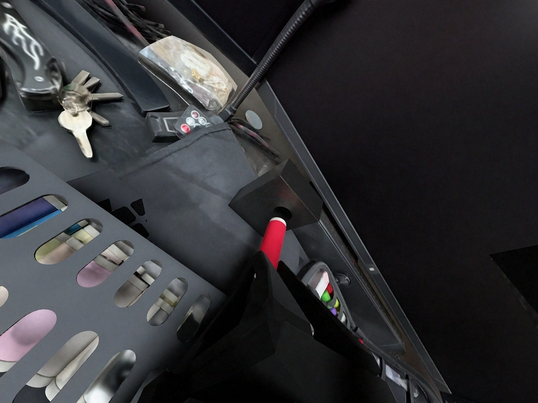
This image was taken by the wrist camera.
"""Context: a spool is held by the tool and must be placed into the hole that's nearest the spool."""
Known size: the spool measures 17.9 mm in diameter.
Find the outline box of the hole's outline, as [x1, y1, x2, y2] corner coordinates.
[273, 206, 292, 220]
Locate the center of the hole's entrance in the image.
x=282, y=213
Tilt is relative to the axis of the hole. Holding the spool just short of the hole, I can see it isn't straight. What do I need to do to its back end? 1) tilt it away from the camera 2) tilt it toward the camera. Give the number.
1
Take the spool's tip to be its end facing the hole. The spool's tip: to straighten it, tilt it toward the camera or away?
Toward, by 8°.
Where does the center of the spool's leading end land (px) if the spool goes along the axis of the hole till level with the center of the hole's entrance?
x=282, y=212
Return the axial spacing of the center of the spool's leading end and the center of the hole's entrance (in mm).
16.0 mm
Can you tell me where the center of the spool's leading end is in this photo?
x=277, y=223
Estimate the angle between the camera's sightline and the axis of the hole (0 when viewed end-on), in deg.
49°
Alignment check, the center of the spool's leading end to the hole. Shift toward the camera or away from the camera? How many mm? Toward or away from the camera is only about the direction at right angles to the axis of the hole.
Away, 2.2 mm
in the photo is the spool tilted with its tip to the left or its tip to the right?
left
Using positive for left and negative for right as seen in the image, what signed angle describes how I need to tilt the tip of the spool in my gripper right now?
-5°
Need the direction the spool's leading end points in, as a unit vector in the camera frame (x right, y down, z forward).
[0.24, -0.58, 0.78]
